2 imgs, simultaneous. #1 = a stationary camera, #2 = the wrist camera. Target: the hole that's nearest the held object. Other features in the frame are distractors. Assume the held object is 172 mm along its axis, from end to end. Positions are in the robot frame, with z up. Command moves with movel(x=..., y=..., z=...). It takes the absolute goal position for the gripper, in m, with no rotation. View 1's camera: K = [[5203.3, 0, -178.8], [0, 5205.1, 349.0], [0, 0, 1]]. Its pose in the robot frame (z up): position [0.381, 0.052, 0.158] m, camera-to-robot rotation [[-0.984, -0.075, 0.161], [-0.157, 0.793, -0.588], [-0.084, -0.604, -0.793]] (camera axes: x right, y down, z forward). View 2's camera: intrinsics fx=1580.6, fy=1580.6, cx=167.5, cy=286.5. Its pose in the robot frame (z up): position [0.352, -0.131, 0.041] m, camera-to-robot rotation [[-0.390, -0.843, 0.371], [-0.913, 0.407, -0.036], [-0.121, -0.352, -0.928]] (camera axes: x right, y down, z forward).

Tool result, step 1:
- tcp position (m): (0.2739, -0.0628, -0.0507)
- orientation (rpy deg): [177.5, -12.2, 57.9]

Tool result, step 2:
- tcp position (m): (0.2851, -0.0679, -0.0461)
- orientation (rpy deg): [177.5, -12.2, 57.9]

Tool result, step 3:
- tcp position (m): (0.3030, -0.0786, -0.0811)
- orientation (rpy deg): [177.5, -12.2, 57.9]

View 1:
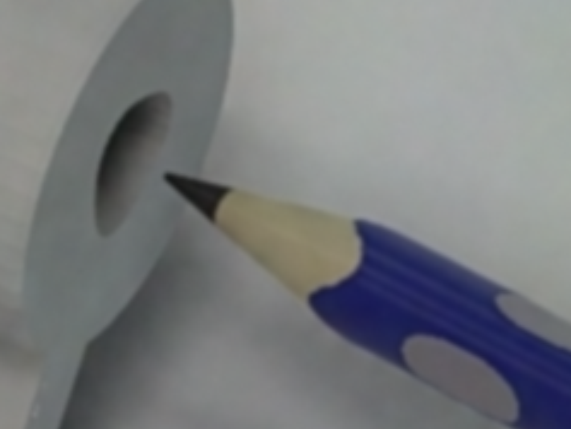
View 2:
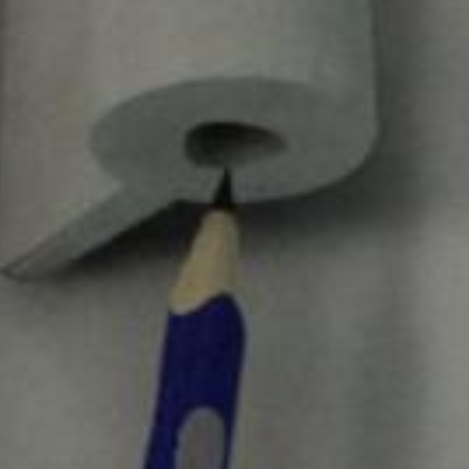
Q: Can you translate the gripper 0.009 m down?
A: movel(x=0.3030, y=-0.0786, z=-0.0901)
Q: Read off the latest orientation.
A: [177.5, -12.2, 57.9]
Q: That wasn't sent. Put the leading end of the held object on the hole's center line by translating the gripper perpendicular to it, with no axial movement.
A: movel(x=0.3029, y=-0.0789, z=-0.0814)
